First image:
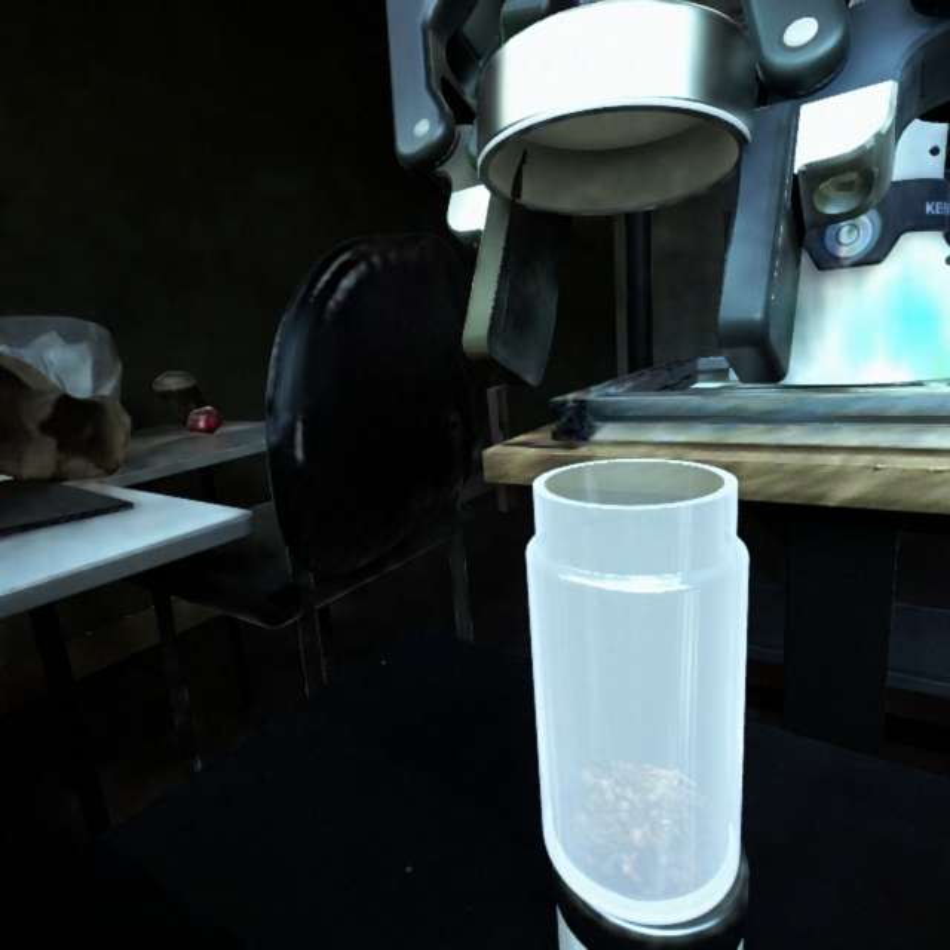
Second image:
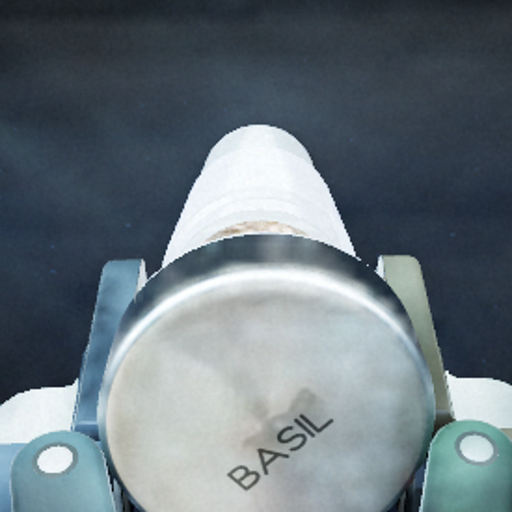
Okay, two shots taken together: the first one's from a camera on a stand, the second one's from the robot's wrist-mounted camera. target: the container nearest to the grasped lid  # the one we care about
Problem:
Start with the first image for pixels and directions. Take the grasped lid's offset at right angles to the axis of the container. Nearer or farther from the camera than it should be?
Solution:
nearer
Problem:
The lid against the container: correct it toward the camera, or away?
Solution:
away
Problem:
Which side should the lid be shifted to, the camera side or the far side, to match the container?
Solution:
The far side, 5.7 mm.
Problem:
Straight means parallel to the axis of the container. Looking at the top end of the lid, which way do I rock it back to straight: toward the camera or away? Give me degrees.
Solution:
Toward the camera, 9°
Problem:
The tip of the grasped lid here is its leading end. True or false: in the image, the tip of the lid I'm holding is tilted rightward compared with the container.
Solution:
False
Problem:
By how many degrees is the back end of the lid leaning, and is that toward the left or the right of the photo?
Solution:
3°, toward the right.
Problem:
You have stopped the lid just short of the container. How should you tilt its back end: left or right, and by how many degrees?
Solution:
Left, 3°
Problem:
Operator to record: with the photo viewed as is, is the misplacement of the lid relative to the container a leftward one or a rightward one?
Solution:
Leftward
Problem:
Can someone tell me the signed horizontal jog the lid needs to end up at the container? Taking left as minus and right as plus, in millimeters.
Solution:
+2.8 mm
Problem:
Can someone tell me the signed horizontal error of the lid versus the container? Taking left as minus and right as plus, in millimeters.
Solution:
-2.8 mm
